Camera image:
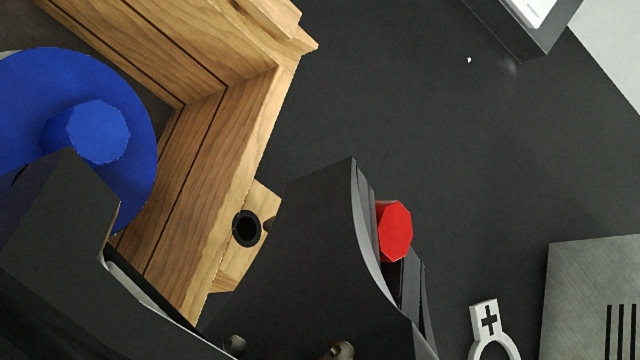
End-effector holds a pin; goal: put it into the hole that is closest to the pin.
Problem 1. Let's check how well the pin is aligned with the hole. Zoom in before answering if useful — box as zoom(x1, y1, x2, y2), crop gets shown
zoom(210, 150, 310, 250)
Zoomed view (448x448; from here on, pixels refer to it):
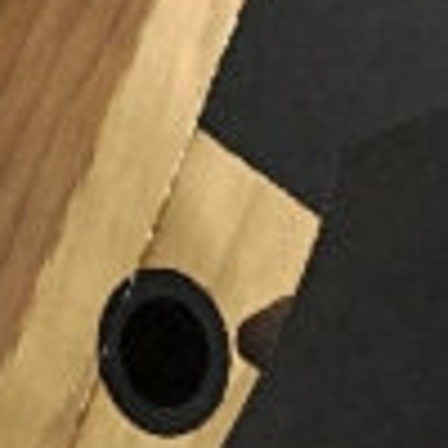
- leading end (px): (249, 339)
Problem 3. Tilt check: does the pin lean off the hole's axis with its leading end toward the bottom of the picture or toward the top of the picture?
up
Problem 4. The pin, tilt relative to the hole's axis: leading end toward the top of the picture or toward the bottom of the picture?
up
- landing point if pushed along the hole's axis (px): (214, 345)
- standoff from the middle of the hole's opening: 3.4 mm
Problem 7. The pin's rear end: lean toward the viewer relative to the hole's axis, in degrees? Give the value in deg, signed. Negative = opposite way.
-2.3
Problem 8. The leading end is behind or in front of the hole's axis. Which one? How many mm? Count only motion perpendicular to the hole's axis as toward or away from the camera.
behind, 4.2 mm
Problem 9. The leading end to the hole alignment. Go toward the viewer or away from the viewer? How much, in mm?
toward, 4.2 mm
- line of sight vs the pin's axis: 43.7 degrees
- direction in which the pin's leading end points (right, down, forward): [-0.75, 0.01, 0.67]
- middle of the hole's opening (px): (165, 351)
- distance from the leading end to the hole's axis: 4.2 mm
